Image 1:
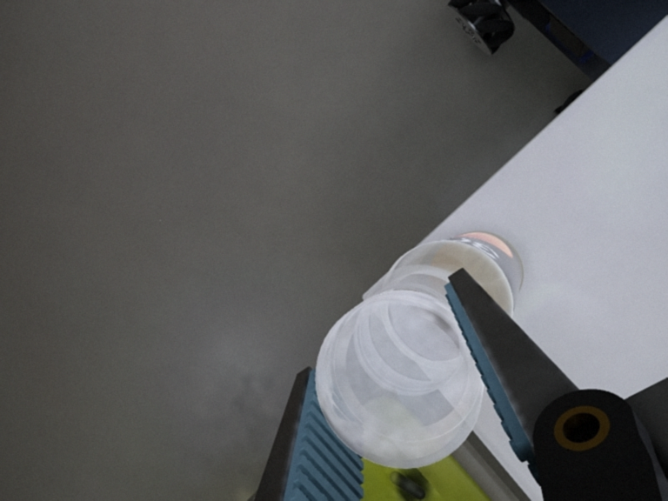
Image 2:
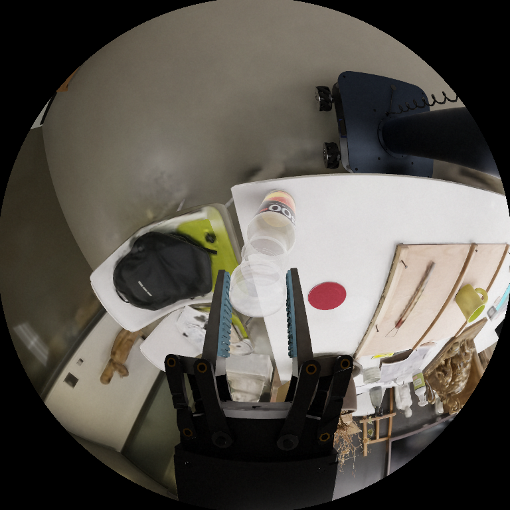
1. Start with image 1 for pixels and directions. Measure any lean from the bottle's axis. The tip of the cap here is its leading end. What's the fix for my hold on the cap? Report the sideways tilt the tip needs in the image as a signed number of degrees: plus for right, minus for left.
8°

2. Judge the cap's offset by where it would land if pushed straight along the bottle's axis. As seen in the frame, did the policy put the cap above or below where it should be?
Below

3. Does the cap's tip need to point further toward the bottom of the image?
No

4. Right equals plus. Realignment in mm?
-2 mm

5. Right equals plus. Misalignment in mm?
2 mm

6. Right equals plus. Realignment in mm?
-2 mm
